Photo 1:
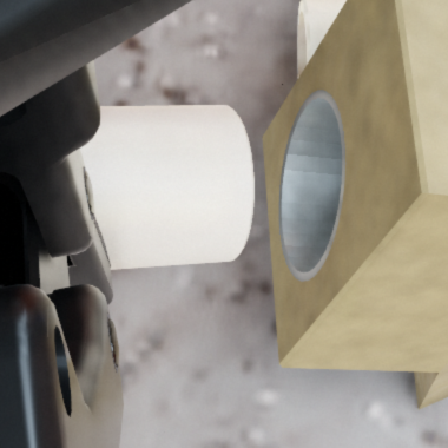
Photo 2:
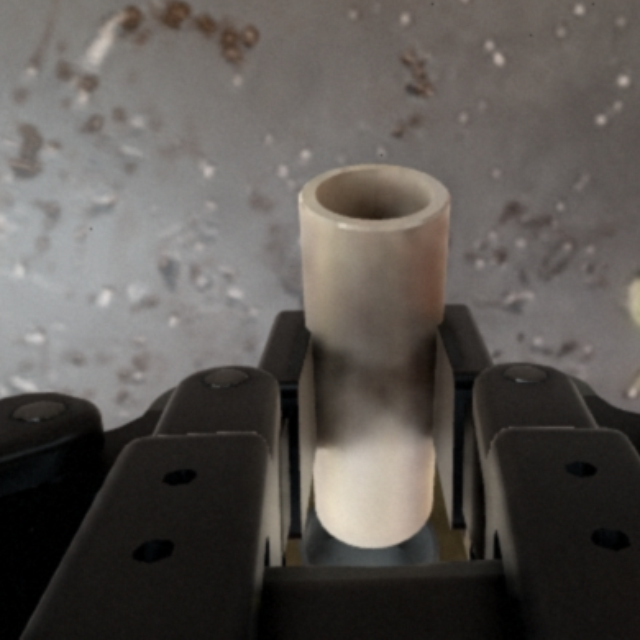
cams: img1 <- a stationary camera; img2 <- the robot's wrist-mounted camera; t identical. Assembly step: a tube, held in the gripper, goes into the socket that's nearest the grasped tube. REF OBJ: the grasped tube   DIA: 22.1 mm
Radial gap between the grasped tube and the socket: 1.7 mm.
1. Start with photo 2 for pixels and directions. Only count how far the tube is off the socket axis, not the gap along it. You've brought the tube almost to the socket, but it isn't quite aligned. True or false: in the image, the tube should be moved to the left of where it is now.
False

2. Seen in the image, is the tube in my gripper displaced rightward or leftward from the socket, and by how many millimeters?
Leftward, 0.9 mm

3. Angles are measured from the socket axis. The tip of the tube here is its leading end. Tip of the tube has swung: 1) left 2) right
2

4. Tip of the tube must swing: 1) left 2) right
1
